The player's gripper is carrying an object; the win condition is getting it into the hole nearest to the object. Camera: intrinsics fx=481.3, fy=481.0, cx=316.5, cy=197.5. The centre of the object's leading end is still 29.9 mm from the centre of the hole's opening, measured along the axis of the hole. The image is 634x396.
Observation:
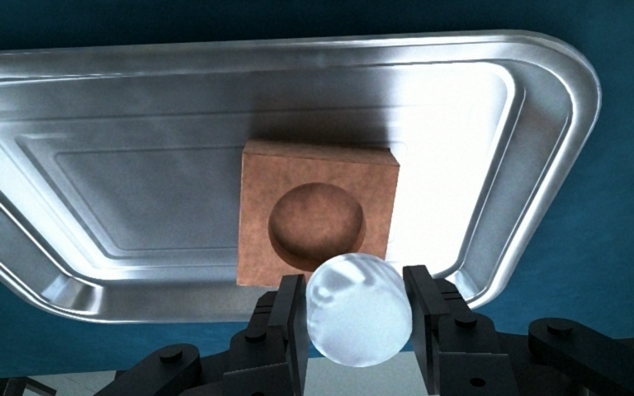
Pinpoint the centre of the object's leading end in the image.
[355, 295]
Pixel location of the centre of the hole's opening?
[317, 228]
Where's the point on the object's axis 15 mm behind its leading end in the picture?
[358, 324]
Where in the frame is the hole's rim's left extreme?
[268, 236]
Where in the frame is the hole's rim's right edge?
[366, 221]
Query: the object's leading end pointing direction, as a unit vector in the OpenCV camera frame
[0.02, -0.38, 0.92]
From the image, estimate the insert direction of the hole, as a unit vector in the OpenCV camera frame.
[-0.04, -0.34, 0.94]
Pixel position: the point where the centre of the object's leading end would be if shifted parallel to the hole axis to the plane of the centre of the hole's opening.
[346, 253]
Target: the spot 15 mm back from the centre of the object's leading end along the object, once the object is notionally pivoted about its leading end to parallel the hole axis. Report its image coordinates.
[361, 322]
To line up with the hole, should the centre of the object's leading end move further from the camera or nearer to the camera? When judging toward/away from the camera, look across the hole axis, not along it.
nearer
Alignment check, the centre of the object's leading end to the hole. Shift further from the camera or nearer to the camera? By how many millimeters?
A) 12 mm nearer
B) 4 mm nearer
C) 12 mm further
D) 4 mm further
A
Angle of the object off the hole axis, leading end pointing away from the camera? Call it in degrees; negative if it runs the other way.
-2
